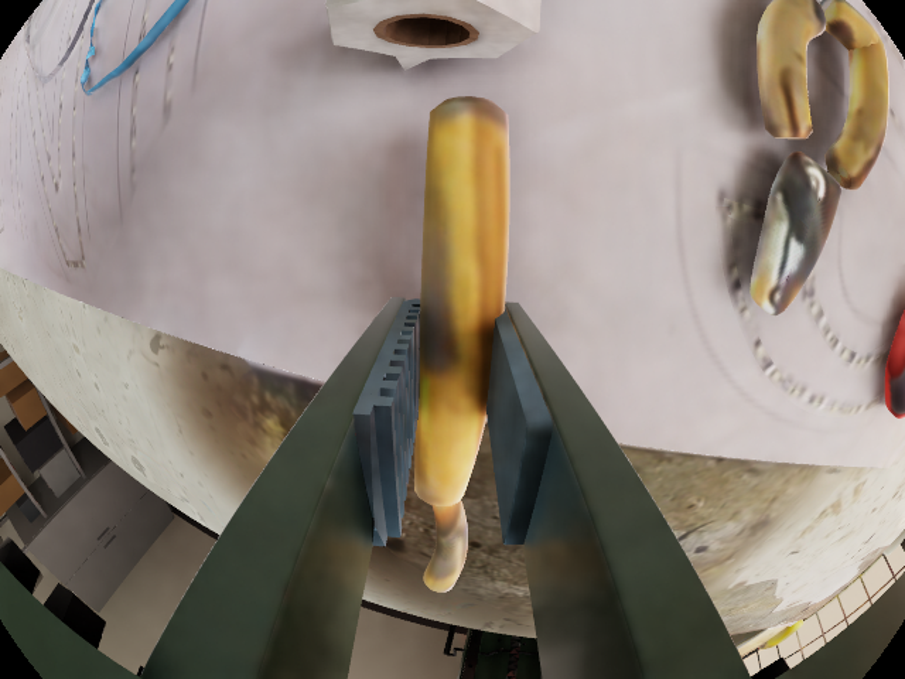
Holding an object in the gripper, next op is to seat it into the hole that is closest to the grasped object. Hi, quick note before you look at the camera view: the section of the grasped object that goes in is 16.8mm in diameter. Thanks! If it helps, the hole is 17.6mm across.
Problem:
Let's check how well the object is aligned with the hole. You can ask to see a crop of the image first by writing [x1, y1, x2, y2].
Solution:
[230, 0, 730, 500]
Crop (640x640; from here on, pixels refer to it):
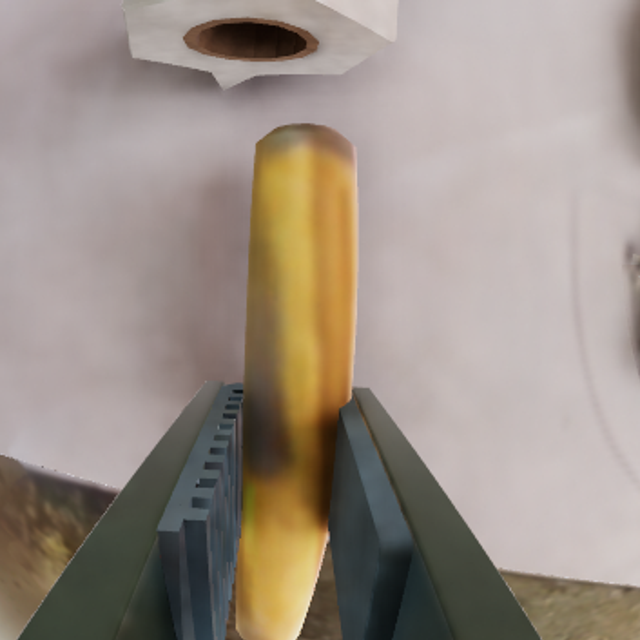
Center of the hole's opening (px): (251, 42)
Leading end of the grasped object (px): (308, 132)
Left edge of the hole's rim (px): (194, 42)
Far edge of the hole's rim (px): (252, 58)
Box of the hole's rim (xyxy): [194, 22, 306, 58]
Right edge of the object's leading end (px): (350, 137)
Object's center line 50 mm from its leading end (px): (286, 430)
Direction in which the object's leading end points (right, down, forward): [0.07, -0.94, -0.34]
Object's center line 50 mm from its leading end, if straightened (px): (286, 417)
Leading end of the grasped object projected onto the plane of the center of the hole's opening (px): (314, 48)
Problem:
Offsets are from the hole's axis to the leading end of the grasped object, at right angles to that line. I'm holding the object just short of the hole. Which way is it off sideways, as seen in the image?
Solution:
Right.
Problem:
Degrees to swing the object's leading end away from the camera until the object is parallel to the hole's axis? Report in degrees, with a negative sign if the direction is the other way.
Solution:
-7
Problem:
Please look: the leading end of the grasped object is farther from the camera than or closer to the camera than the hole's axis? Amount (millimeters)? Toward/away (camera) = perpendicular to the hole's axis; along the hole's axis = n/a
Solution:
Farther, 1.1 mm
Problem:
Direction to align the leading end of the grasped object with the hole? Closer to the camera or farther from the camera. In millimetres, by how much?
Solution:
Closer, 1.1 mm
